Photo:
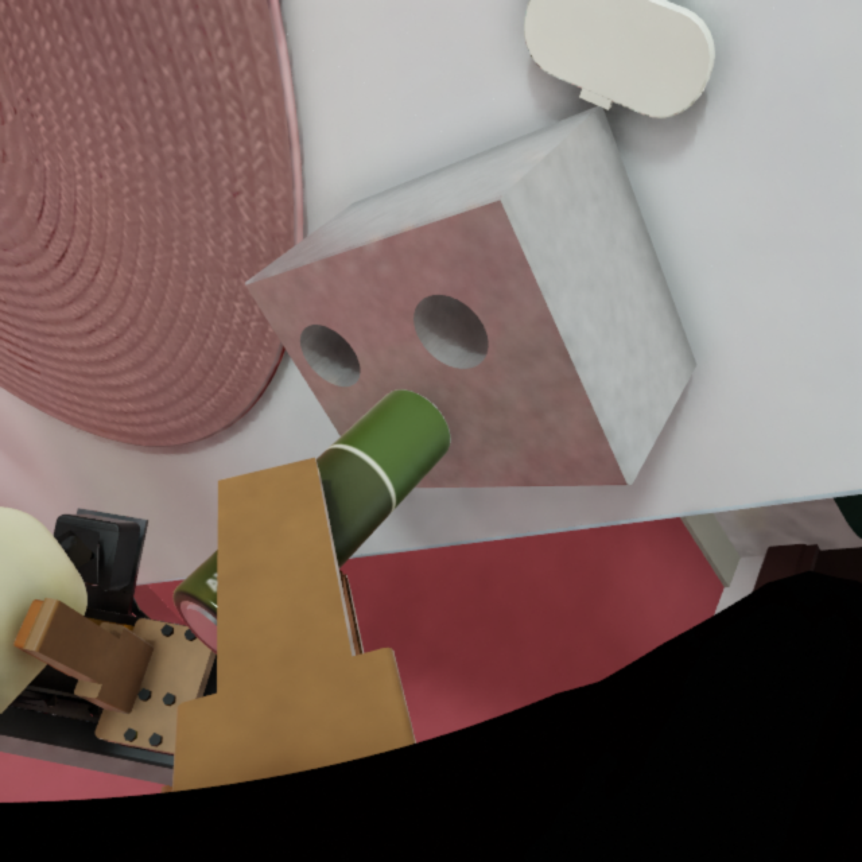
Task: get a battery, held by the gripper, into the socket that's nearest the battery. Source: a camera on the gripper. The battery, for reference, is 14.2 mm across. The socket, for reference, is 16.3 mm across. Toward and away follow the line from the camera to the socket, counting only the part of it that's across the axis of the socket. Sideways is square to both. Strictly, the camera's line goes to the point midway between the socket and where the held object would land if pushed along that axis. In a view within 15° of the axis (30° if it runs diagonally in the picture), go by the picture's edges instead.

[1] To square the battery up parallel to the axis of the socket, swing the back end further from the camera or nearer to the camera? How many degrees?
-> 0°

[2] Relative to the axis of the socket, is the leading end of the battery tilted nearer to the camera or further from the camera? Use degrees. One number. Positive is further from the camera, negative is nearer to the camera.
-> 0

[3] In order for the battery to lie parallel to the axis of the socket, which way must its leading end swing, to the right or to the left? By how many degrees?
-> Left, 3°

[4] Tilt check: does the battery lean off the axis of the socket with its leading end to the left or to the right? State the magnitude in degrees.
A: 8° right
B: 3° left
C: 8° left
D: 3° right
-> D

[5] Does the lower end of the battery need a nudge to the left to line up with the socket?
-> Yes

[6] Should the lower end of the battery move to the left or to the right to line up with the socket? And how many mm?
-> Left, 7 mm

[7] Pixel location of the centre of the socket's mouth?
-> (450, 332)

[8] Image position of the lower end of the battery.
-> (422, 418)

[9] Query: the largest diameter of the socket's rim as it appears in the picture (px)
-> 86 px

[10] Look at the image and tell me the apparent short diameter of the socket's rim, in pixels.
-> 60 px

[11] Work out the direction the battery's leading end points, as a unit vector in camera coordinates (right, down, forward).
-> [0.55, -0.57, 0.61]

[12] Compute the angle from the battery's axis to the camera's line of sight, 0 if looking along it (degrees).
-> 52°

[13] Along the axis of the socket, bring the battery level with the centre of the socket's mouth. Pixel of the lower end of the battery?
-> (479, 352)

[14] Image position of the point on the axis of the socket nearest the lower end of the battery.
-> (390, 396)
